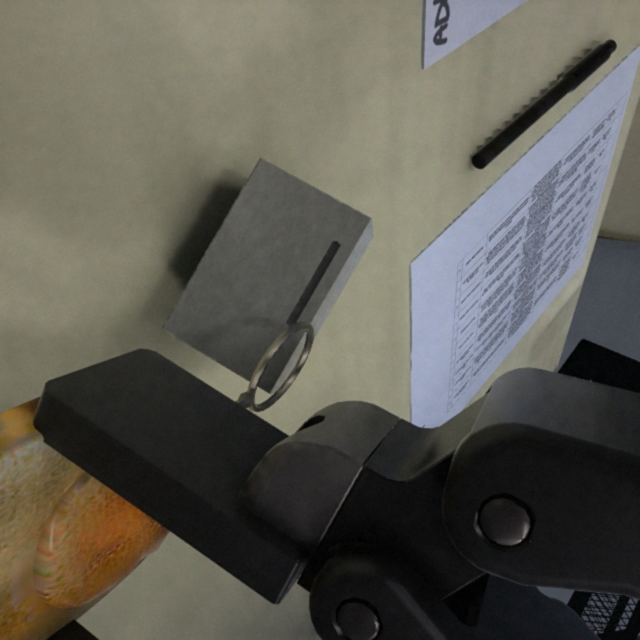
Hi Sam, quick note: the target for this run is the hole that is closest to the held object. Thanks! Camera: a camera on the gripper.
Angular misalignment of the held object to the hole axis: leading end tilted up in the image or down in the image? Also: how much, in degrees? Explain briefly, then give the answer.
Leading end at x=306, y=354
50 mm back along its center line: x=185, y=415
If it were straight, that would be at x=271, y=353
The difference has a component of 63.3 px down in the image
At about 5.33 px/mm, that's 63.3 / 5.33 = 11.9 mm
Its rear end leans asin(11.9 / 50) = 14° that way, so its leading end points up in the image
Final answer: 14° up

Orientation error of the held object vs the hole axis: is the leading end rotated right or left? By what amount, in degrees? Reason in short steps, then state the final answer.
Leading end at x=306, y=354
50 mm back along its center line: x=185, y=415
If it were straight, that would be at x=271, y=353
The difference has a component of 91.7 px left
At about 5.19 px/mm, that's 91.7 / 5.19 = 17.7 mm
Its rear end leans asin(17.7 / 50) = 21° that way, so its leading end points right
Final answer: 21° right

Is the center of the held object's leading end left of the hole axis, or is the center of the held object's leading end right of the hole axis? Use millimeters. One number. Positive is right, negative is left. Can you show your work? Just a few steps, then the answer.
Leading end at x=306, y=354, hole at x=313, y=283
Gap along the axis ≈ 2.7 mm
Pushed straight in, it lands at x=307, y=354
Its miss has a component of 5.8 px left
Scale that way ≈ 3.68 px/mm
Offset = 5.8 / 3.68 = 1.6 mm
Final answer: -1.6

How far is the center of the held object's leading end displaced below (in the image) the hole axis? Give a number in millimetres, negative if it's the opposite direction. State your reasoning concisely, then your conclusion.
Leading end at x=306, y=354, hole at x=313, y=283
Gap along the axis ≈ 2.7 mm
Pushed straight in, it lands at x=307, y=354
Its miss has a component of 70.7 px down in the image
Scale that way ≈ 3.7 px/mm
Offset = 70.7 / 3.7 = 19.1 mm
Final answer: 19.1
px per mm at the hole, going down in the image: 3.7
